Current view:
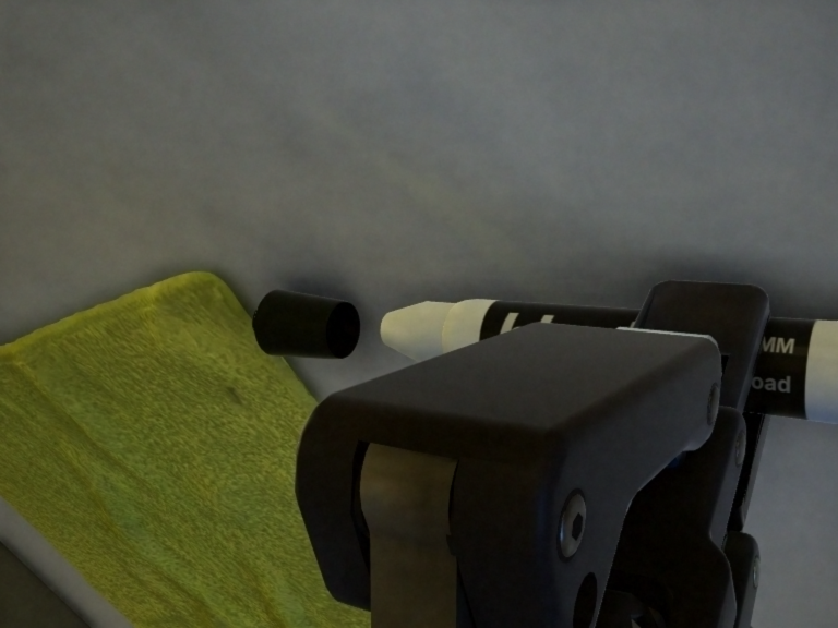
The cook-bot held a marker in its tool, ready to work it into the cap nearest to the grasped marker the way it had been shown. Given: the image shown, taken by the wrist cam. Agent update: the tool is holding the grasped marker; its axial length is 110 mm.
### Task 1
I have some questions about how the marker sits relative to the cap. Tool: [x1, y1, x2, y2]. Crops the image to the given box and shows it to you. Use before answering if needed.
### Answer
[220, 150, 540, 470]
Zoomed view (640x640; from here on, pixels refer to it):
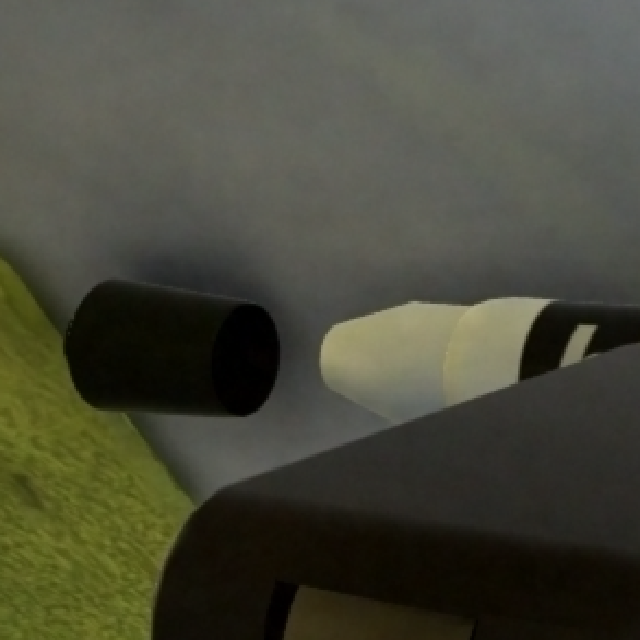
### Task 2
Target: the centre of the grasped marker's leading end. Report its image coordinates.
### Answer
(339, 357)
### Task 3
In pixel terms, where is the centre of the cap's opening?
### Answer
(245, 359)
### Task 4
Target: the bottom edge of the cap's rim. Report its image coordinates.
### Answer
(238, 416)
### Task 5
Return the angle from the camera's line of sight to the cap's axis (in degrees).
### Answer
53 degrees
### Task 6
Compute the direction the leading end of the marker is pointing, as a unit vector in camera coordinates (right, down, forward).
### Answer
[-0.85, -0.07, 0.53]
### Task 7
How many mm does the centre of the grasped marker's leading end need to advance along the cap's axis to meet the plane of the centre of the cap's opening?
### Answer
20.5 mm
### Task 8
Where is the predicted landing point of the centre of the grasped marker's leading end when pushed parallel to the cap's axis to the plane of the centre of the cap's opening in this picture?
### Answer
(202, 342)
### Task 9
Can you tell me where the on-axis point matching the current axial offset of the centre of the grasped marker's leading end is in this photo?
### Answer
(378, 375)
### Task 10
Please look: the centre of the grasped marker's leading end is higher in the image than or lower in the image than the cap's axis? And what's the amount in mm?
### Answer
Higher, 1.6 mm
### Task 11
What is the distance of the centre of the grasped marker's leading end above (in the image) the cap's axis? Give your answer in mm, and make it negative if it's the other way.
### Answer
+1.6
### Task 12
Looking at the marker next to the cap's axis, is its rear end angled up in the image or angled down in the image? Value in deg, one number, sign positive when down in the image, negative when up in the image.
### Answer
-1
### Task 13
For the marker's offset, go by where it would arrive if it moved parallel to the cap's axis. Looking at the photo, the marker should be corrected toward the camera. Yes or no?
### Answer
No
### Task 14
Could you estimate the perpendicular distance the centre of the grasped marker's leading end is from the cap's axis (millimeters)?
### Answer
9.3 mm
